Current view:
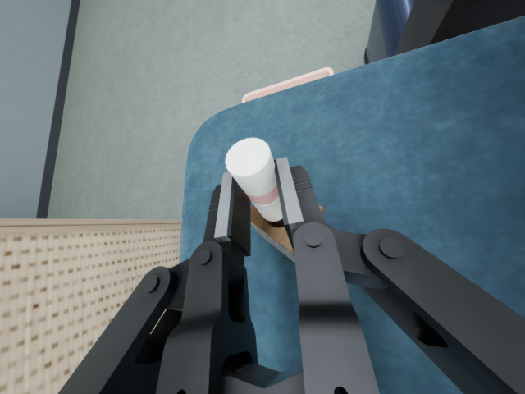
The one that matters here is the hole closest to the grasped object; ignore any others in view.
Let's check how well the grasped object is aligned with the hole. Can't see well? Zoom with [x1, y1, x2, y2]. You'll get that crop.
[190, 130, 320, 260]
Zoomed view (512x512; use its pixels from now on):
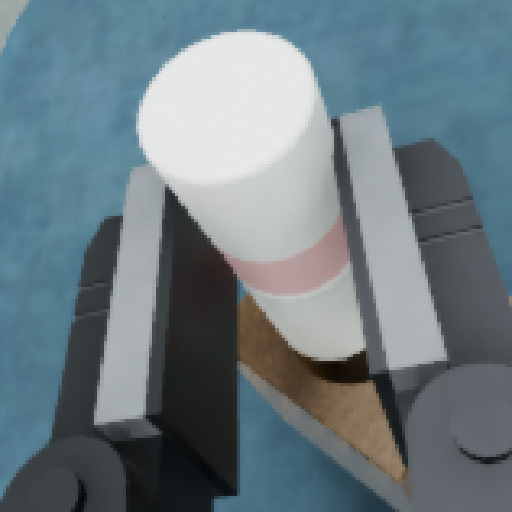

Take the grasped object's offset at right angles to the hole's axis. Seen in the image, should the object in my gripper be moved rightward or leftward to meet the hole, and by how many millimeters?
Rightward, 2.1 mm

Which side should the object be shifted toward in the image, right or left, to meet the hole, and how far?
Right, 2.1 mm

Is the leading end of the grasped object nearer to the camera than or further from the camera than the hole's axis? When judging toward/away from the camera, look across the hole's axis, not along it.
further

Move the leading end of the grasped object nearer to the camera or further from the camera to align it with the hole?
nearer

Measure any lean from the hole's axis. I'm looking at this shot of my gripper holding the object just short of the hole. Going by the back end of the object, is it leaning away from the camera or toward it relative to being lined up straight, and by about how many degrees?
Toward the camera, 5°

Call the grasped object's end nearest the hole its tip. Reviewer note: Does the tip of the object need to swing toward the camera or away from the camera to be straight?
The tip needs to swing 5° toward the camera.
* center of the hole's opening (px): [351, 323]
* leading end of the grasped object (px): [332, 309]
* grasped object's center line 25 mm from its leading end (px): [300, 248]
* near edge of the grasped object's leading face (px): [354, 357]
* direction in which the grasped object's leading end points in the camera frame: [0.25, 0.42, 0.87]
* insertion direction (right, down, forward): [0.26, 0.49, 0.83]
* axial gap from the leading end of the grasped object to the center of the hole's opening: 3.3 mm
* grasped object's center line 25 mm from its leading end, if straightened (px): [297, 237]
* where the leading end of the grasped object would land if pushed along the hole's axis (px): [335, 317]
